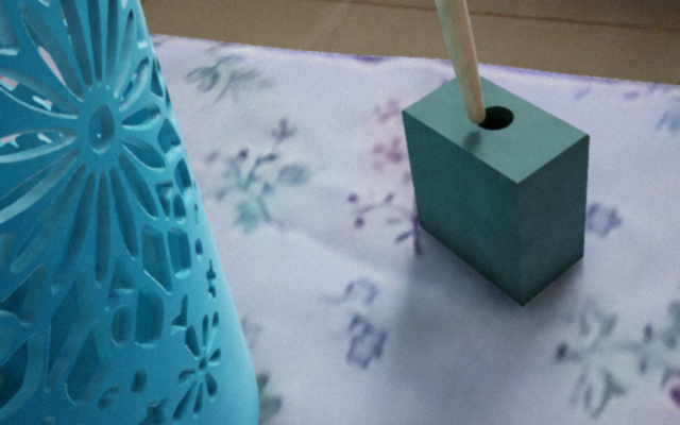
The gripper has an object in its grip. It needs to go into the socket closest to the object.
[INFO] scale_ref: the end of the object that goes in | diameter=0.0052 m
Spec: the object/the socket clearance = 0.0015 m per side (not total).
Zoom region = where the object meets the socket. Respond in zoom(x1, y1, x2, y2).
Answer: zoom(360, 0, 590, 230)
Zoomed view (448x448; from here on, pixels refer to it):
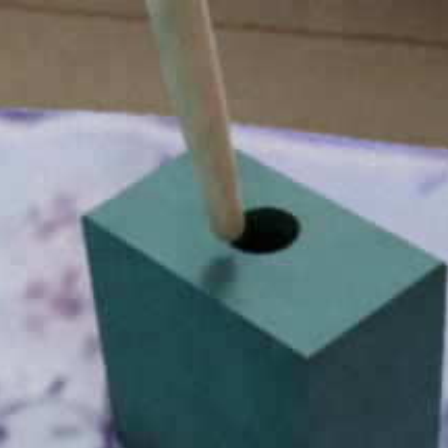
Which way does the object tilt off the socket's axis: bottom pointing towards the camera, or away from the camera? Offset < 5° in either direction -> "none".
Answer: none
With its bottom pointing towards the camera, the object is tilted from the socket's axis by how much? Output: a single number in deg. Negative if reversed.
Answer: 3
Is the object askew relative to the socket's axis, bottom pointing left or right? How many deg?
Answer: 7° right
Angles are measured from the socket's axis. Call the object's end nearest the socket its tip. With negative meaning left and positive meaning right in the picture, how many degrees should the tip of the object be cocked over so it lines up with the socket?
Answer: -7°
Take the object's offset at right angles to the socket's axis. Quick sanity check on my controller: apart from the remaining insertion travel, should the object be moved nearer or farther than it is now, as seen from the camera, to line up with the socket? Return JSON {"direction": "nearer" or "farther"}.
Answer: {"direction": "farther"}
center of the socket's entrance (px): [262, 230]
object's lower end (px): [229, 234]
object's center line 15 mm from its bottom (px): [203, 120]
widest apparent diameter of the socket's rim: 75 px
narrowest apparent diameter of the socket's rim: 46 px
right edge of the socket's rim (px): [300, 227]
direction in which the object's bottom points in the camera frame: [0.29, 0.72, 0.63]
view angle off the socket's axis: 51°
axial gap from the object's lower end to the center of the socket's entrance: 2.1 mm
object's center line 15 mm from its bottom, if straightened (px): [220, 121]
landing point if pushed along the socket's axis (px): [230, 248]
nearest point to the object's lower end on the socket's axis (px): [261, 215]
